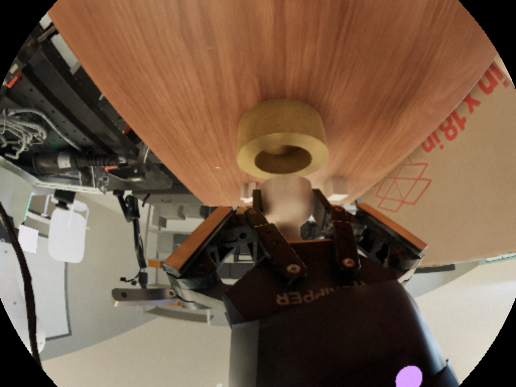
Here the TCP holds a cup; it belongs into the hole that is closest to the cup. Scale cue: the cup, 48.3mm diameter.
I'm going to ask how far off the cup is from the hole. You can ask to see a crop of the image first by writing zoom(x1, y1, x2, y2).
zoom(200, 120, 360, 280)
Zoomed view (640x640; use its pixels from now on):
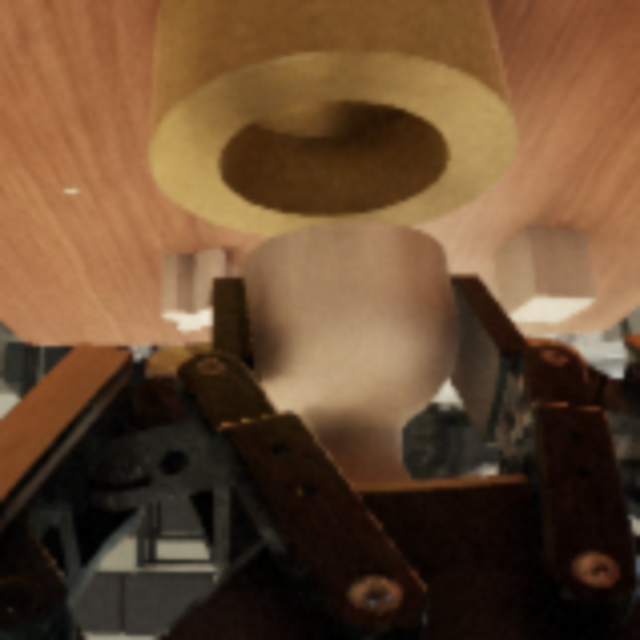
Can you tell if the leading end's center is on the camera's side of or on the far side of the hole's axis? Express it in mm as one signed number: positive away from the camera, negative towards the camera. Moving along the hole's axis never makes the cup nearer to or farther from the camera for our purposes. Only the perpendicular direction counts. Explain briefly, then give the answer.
Leading end at (344, 264), hole at (334, 166)
Gap along the axis ≈ 18.4 mm
Pushed straight in, it lands at (339, 191)
Its miss has a component of 25.7 px away from the camera
Scale that way ≈ 2.08 px/mm
Offset = 25.7 / 2.08 = 12.4 mm
Answer: 12.4
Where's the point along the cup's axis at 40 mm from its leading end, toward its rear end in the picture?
(354, 442)
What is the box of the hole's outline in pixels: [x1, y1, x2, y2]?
[219, 101, 448, 216]
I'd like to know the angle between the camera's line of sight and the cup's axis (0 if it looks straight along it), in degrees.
68°
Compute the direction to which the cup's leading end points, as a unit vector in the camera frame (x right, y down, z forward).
[-0.01, -0.94, 0.34]
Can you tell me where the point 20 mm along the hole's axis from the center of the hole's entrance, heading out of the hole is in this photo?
(340, 250)
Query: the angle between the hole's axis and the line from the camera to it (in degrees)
61°
